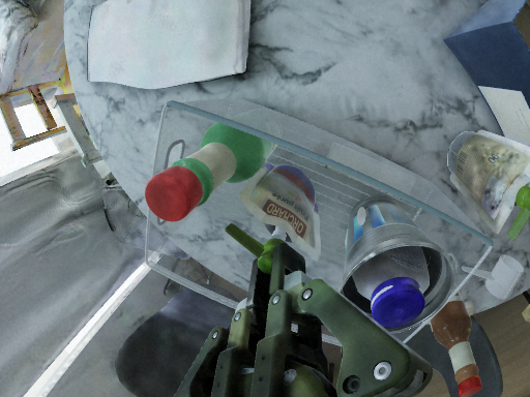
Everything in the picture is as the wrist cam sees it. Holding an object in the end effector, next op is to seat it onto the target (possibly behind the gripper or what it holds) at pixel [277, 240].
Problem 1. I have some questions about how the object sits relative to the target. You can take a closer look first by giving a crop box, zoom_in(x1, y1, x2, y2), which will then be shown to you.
zoom_in(230, 180, 340, 290)
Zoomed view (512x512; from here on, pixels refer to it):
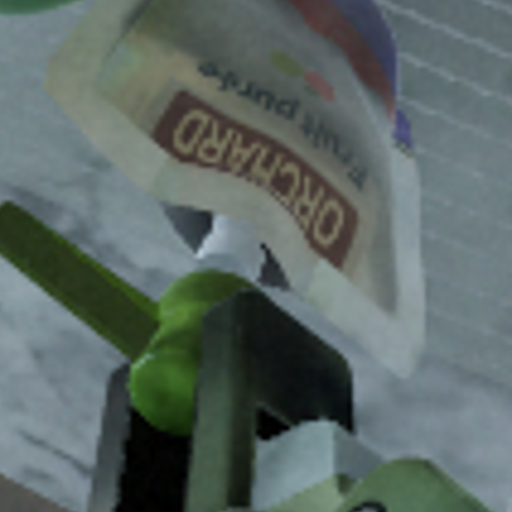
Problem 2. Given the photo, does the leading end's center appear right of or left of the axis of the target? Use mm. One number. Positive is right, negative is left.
2.0
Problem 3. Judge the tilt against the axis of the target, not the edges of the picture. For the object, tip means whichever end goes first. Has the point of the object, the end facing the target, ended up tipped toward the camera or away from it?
Away from it
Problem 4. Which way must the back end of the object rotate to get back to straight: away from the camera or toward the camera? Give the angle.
Away from the camera, 4°
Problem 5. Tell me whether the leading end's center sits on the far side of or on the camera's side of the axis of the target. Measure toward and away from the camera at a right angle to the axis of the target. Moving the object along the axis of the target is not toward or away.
Camera's side
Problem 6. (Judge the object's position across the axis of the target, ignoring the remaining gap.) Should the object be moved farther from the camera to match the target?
Yes
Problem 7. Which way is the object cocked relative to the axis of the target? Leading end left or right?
Right
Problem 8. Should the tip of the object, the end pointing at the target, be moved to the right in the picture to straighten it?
No
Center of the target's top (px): [223, 279]
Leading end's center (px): [224, 320]
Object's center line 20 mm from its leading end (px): [177, 394]
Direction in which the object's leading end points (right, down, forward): [0.33, -0.29, 0.90]
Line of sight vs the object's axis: 33 deg
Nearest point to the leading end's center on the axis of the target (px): [205, 334]
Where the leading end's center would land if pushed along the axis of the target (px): [242, 266]
